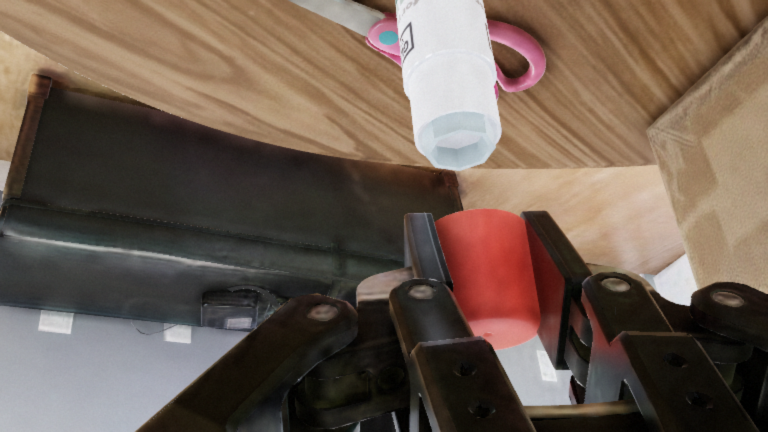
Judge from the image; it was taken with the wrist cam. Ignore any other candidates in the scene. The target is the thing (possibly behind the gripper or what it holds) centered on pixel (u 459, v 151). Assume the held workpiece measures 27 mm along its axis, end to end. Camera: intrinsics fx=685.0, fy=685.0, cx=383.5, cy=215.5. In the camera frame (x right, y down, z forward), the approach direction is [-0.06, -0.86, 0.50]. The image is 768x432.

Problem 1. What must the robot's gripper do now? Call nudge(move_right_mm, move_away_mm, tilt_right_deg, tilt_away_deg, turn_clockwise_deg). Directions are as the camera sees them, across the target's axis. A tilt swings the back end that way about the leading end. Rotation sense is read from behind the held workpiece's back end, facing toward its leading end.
nudge(-0.6, -2.0, 1, 0, 0)
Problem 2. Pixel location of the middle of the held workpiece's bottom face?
[474, 234]
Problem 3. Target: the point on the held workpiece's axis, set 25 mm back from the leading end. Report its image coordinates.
[487, 329]
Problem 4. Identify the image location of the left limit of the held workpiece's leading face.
[422, 241]
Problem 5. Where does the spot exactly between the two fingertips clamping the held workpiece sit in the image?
[473, 249]
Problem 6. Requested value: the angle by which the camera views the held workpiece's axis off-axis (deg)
62 degrees
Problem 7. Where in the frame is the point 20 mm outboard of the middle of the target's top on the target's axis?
[469, 215]
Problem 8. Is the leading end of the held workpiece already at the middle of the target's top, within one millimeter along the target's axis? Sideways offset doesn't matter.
No
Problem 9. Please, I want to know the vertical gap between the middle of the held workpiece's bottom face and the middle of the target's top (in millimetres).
24.4 mm
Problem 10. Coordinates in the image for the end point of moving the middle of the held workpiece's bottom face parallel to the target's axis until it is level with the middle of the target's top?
[462, 155]
